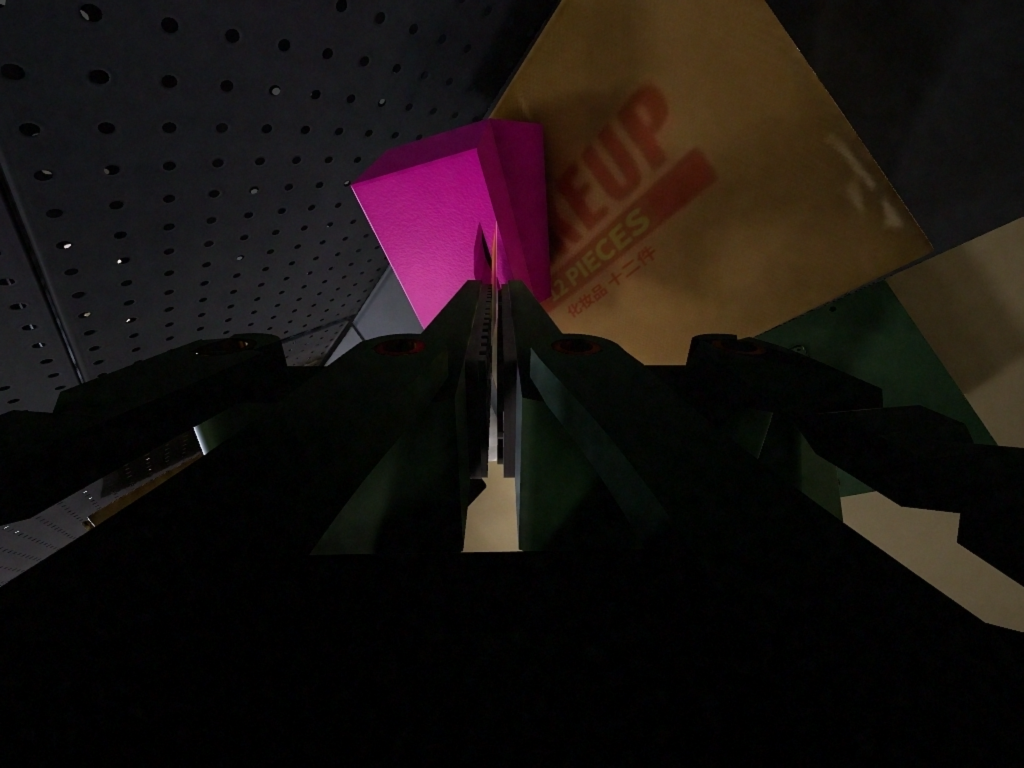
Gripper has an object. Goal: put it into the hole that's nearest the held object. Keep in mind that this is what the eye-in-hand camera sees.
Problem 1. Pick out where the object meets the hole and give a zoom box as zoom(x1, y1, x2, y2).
zoom(400, 180, 620, 400)
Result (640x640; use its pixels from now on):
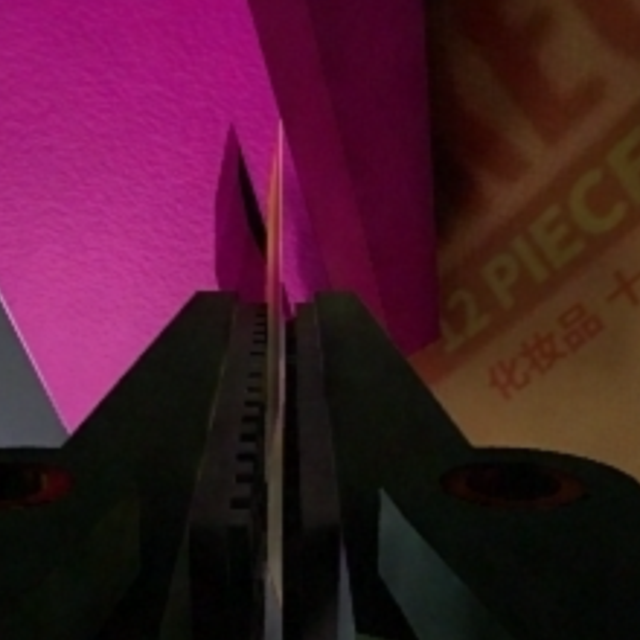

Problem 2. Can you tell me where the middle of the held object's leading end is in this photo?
(309, 305)

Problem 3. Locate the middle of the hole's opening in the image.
(260, 320)

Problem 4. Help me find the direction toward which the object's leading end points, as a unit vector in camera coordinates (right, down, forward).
[-0.02, -0.76, 0.65]

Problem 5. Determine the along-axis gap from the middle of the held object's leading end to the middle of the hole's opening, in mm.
5 mm

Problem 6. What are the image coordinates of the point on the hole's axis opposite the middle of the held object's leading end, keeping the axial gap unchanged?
(257, 339)

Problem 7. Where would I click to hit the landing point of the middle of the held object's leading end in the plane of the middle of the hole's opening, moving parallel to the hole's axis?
(311, 286)

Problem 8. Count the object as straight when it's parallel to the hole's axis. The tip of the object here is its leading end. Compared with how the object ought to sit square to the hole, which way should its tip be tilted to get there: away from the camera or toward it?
Away from the camera

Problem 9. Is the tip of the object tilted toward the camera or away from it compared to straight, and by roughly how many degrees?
Toward the camera, 5°

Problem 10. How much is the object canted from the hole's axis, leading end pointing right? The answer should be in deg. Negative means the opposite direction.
-5

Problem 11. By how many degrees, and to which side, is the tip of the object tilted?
5° to the left

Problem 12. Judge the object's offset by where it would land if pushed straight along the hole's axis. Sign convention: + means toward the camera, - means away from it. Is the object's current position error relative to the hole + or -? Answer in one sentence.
The error is +.

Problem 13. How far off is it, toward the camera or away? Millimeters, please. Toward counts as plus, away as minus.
+6 mm

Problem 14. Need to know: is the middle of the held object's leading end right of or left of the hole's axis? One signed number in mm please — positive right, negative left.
6

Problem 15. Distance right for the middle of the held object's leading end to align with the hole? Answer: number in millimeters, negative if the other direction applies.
-6
